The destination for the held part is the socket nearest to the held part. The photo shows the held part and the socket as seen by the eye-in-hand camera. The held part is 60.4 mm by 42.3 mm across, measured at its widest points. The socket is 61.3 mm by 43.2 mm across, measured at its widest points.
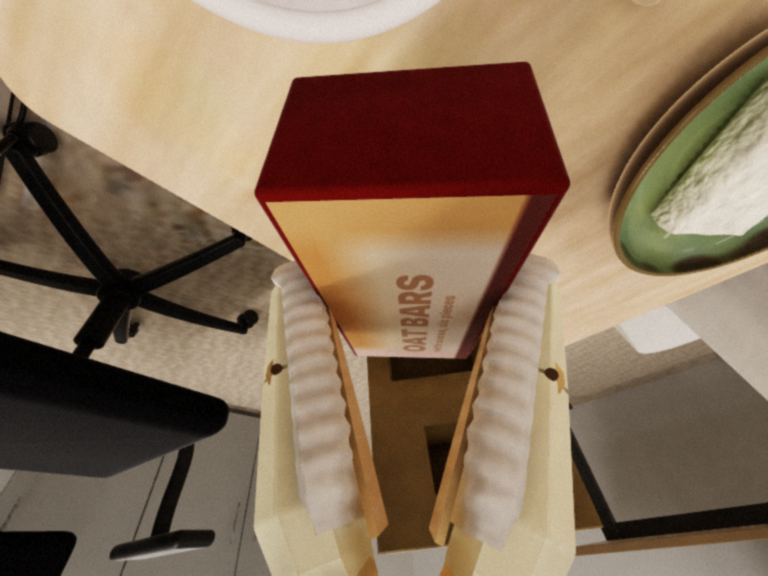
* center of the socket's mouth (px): x=433, y=343
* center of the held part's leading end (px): x=410, y=321
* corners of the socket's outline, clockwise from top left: x=384, y=322, x=471, y=310, x=492, y=368, x=390, y=381
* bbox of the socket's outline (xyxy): [384, 310, 492, 381]
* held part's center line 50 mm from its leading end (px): x=409, y=276
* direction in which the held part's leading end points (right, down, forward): [0.09, 0.47, 0.88]
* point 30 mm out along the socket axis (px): x=434, y=316
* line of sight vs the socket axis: 31°
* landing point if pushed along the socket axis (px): x=412, y=349

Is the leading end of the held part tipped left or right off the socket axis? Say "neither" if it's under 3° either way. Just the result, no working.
neither

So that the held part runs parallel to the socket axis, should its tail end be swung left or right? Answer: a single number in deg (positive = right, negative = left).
-2

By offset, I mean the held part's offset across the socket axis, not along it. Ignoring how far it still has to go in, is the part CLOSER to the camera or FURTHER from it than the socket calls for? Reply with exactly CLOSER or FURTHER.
CLOSER

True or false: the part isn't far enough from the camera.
True

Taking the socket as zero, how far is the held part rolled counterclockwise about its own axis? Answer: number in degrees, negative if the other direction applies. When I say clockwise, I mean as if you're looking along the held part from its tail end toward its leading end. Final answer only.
-9

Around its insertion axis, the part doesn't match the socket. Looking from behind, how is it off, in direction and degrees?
Clockwise by 9°

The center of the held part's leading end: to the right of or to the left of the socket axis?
left

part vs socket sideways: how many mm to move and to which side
14 mm, right

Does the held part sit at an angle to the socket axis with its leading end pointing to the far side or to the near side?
far side
